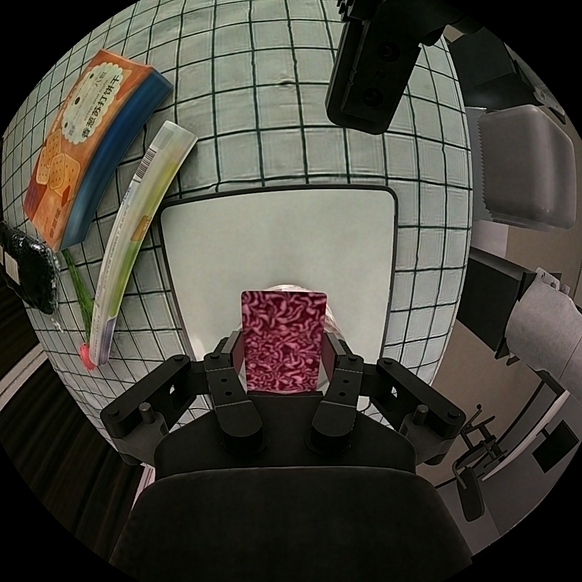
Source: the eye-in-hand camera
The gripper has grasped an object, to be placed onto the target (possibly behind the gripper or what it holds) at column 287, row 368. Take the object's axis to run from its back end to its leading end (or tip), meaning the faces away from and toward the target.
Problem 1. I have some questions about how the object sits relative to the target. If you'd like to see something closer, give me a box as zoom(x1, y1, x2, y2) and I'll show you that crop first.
zoom(70, 190, 400, 520)
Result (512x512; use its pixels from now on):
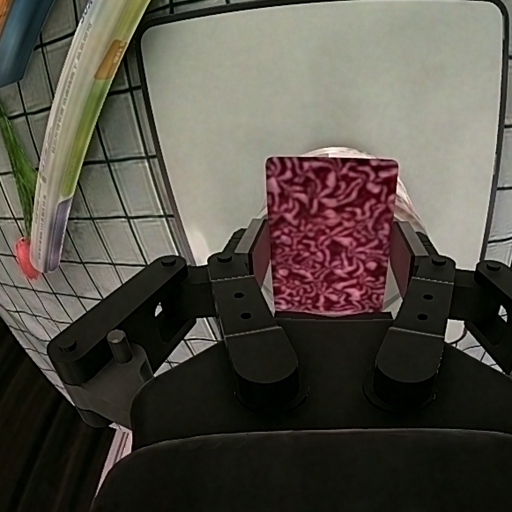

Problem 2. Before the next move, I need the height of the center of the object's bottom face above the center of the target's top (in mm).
4.4 mm

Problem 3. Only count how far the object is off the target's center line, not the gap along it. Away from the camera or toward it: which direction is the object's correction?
Away from the camera.

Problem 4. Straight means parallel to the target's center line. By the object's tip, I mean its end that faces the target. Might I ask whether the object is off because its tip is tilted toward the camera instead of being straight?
No

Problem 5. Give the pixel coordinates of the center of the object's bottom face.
(328, 245)

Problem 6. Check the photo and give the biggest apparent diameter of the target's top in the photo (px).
194 px

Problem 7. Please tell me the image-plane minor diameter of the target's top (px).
147 px

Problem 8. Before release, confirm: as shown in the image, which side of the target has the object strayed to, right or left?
Left

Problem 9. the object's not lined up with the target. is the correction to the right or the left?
to the right

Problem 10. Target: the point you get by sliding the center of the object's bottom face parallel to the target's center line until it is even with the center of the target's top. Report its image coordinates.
(328, 239)

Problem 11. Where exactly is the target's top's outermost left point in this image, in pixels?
(239, 277)

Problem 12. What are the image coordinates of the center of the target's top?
(337, 277)

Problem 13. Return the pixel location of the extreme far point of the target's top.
(338, 337)

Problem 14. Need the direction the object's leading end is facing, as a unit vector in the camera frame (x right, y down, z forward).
[-0.04, -0.30, 0.95]

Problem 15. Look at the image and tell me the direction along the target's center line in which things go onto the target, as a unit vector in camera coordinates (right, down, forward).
[-0.04, -0.38, 0.92]

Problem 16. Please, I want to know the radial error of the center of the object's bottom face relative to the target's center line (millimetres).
24.6 mm
